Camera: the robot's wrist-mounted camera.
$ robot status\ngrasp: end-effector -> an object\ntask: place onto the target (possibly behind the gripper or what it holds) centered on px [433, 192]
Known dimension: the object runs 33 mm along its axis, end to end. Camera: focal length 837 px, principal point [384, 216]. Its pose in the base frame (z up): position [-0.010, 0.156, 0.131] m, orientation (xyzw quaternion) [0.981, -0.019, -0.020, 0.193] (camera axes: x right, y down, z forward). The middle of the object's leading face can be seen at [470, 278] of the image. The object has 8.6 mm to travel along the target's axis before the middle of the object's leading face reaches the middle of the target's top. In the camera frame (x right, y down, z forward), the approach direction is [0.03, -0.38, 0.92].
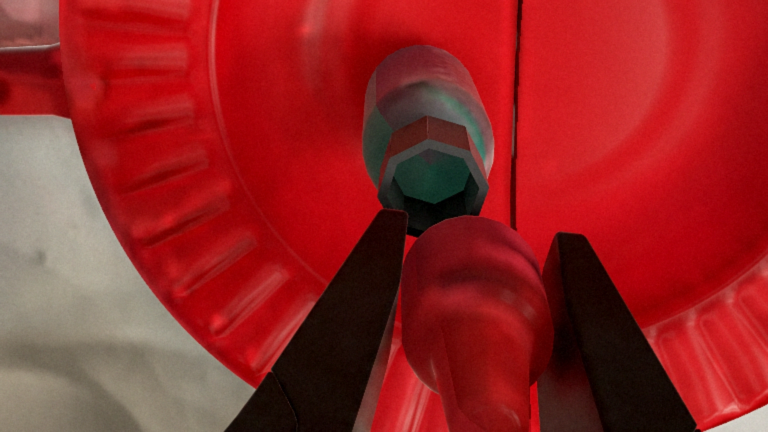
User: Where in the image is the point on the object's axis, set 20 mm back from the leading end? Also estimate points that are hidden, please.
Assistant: [474, 359]
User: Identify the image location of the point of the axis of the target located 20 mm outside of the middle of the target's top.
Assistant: [437, 246]
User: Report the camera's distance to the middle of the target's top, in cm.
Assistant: 12.8 cm
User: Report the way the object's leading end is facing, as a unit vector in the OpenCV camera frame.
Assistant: [0.06, -0.44, 0.89]
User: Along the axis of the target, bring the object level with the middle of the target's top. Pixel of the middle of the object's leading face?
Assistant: [466, 254]
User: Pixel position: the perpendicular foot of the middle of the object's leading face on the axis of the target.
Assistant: [435, 213]
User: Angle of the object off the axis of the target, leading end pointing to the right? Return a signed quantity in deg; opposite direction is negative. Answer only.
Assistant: 2
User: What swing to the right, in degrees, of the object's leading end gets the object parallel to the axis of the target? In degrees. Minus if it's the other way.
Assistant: -2
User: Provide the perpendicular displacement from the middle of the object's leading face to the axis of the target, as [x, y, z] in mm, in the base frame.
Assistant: [-5.0, 10.6, 0.0]
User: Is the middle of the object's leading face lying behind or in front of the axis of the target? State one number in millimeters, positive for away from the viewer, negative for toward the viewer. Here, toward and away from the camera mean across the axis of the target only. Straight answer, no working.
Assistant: 11.0
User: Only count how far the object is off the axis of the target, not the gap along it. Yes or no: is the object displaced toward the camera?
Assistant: No
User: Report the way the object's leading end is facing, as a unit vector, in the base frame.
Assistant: [0.03, 0.07, -1.00]
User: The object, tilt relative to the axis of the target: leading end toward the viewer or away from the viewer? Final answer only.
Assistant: toward
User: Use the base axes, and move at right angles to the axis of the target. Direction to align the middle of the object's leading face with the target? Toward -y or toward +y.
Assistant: +y
